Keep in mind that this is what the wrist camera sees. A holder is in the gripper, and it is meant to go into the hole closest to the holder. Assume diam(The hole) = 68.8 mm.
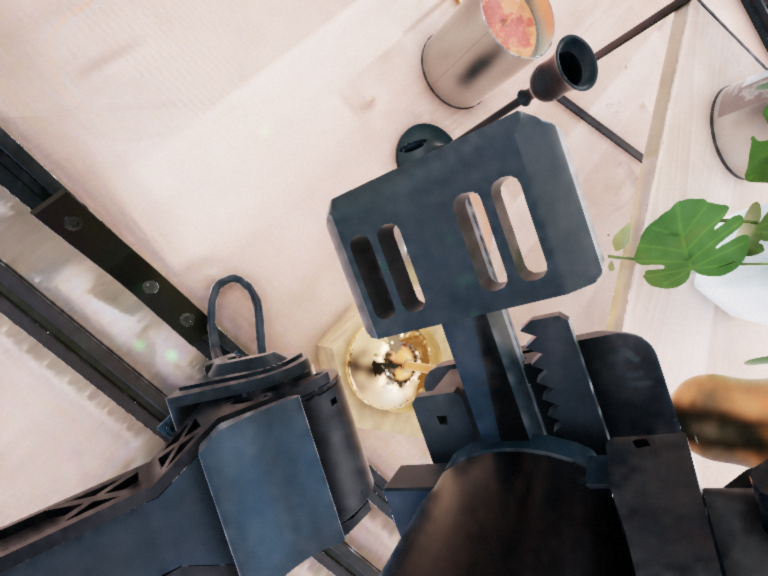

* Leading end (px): (388, 362)
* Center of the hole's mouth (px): (403, 365)
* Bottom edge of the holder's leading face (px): (379, 408)
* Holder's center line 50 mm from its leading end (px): (421, 367)
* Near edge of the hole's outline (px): (362, 356)
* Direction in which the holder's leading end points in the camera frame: [-0.41, 0.08, 0.91]
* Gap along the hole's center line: 0.8 mm
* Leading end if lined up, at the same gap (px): (404, 365)
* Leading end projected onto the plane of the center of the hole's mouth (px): (388, 362)
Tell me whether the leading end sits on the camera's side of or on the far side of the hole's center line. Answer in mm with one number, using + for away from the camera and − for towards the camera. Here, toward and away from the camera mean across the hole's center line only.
-13.1
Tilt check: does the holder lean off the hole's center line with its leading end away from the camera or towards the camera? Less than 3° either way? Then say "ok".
ok
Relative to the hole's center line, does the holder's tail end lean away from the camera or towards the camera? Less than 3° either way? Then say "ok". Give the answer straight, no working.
ok
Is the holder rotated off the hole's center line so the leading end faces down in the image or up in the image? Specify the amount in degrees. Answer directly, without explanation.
Down, 0.9°
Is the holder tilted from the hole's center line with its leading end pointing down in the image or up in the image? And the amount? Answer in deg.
Down, 0.9°
